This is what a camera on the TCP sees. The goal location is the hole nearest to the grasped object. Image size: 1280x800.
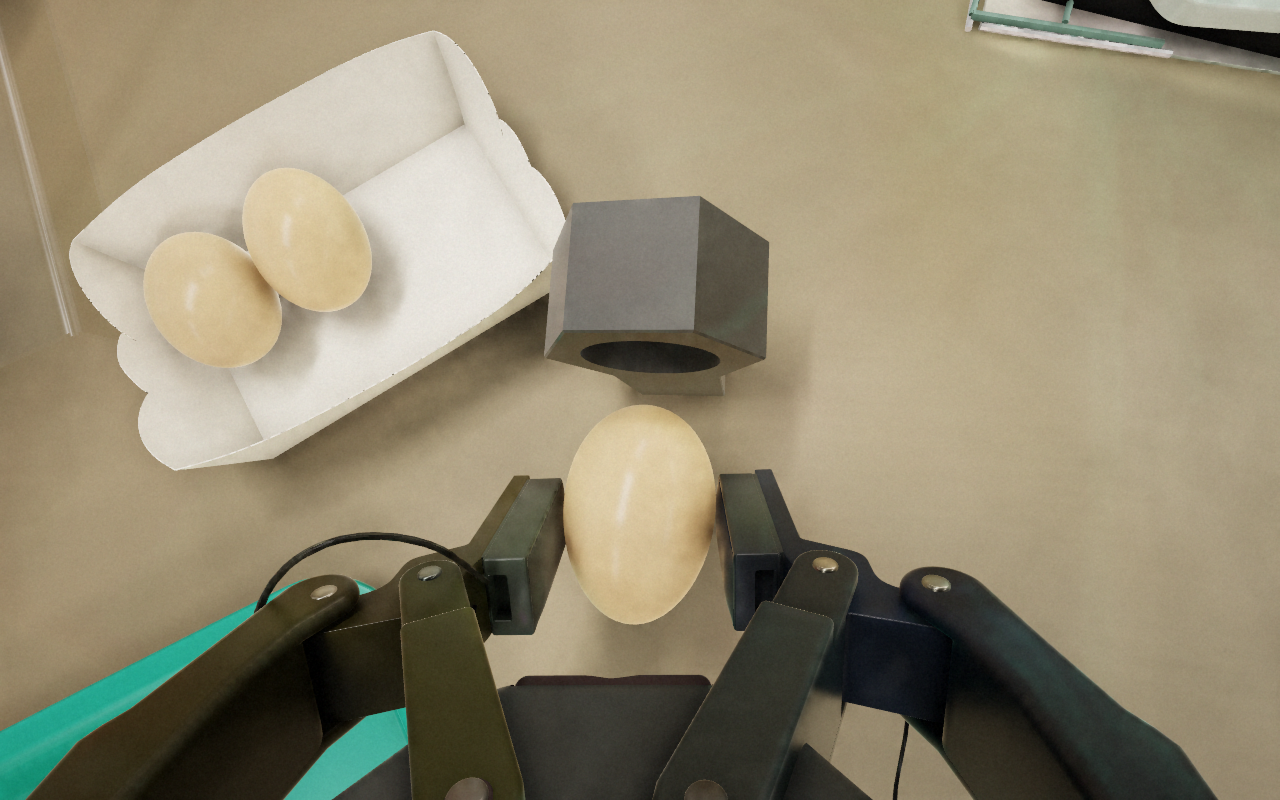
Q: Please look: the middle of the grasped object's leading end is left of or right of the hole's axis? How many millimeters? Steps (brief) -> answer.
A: Leading end at (647, 406), hole at (650, 359)
Gap along the axis ≈ 14.2 mm
Pushed straight in, it lands at (650, 359)
Its miss has a component of 0.2 px right
Scale that way ≈ 3.37 px/mm
Offset = 0.2 / 3.37 = 0.1 mm
Answer: Right, 0.1 mm
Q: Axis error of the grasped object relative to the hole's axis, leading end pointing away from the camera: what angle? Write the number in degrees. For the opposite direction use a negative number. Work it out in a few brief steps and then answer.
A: Leading end at (647, 406)
50 mm back along its center line: (633, 585)
If it were straight, that would be at (637, 583)
The difference has a component of 3.3 px toward the camera
At about 0.58 px/mm, that's 3.3 / 0.58 = 5.7 mm
Its tail end leans asin(5.7 / 50) = 7° that way, so its leading end points away from the camera
Answer: 7
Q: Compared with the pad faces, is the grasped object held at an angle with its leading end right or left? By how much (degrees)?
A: Right, 6°
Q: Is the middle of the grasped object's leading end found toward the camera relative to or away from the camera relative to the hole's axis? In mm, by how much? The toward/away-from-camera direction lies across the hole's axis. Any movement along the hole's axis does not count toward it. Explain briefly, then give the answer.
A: Leading end at (647, 406), hole at (650, 359)
Gap along the axis ≈ 14.2 mm
Pushed straight in, it lands at (650, 359)
Its miss has a component of 0.3 px away from the camera
Scale that way ≈ 0.75 px/mm
Offset = 0.3 / 0.75 = 0.4 mm
Answer: Away, 0.4 mm
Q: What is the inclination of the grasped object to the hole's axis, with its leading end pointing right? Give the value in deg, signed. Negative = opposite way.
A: 1
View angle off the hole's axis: 77°
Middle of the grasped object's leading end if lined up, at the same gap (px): (647, 406)
